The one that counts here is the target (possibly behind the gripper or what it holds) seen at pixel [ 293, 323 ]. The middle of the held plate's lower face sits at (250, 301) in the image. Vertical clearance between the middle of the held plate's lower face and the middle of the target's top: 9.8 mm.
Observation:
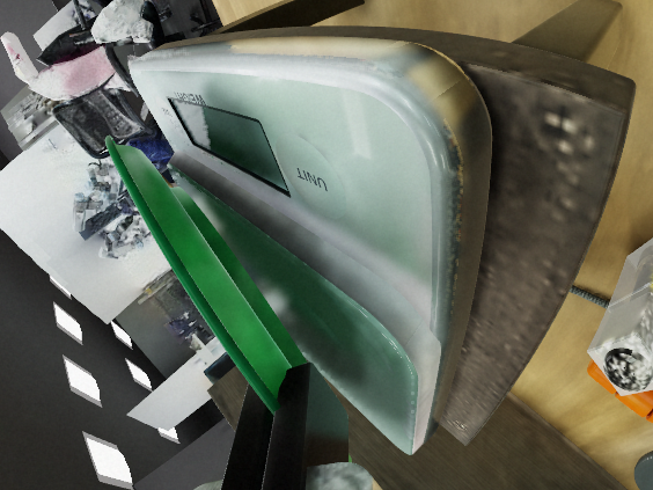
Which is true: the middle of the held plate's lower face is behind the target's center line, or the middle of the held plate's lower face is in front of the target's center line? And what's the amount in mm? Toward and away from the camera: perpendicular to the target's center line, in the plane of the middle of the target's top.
Hard to tell from this view: somewhere between 20 mm in front and 3 mm in front. I'd look again from closer, or from another side.
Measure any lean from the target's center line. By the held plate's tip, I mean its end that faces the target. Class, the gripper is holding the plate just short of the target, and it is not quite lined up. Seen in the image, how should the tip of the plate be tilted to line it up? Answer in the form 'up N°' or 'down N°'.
up 5.3°
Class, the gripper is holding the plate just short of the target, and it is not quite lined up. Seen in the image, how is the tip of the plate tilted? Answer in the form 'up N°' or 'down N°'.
down 5.3°
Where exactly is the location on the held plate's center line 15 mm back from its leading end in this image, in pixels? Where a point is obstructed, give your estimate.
(222, 320)
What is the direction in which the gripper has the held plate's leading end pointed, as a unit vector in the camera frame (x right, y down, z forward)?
[0.81, -0.55, 0.18]
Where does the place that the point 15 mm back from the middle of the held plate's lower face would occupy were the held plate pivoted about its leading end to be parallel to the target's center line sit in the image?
(224, 322)
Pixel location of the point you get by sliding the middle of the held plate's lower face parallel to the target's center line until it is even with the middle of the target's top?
(267, 287)
